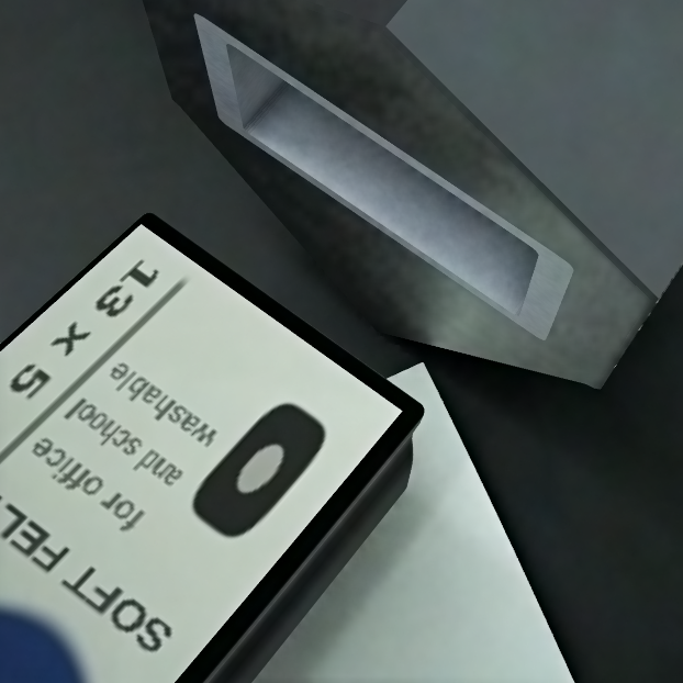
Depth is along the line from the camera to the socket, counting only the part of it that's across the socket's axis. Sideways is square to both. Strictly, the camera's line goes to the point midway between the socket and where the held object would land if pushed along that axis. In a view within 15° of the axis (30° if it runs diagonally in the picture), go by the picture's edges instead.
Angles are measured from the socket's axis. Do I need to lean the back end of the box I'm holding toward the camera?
No.
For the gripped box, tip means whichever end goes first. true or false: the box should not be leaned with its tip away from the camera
true
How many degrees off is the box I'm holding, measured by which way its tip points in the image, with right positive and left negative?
5°
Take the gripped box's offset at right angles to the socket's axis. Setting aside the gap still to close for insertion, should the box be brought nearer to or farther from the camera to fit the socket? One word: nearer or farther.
nearer
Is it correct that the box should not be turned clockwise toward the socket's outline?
No
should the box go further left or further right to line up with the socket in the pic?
further left
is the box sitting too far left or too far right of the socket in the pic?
too far right
